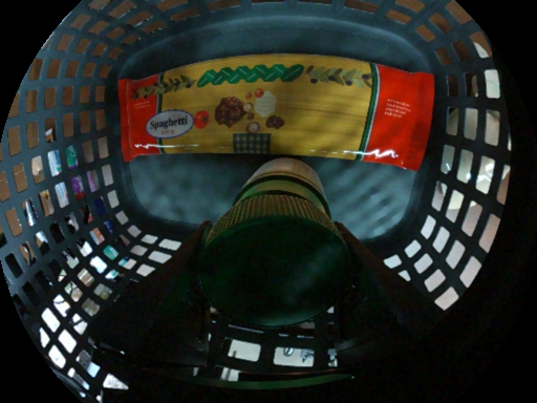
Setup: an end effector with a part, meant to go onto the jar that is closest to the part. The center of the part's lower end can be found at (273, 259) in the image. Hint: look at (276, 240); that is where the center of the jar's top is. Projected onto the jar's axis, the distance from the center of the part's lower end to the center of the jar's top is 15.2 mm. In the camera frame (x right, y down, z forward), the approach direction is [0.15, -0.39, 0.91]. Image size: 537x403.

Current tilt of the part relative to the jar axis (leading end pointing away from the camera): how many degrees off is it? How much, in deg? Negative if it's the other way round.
4
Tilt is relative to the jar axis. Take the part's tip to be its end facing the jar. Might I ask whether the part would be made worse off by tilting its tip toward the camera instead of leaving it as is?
No
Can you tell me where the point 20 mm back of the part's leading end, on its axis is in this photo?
(276, 289)
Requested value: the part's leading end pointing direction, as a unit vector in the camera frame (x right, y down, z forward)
[-0.02, -0.36, 0.93]
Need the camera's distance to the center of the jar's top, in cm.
10.6 cm
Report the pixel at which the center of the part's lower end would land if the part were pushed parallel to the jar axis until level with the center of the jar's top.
(277, 242)
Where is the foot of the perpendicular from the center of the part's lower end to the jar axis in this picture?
(273, 258)
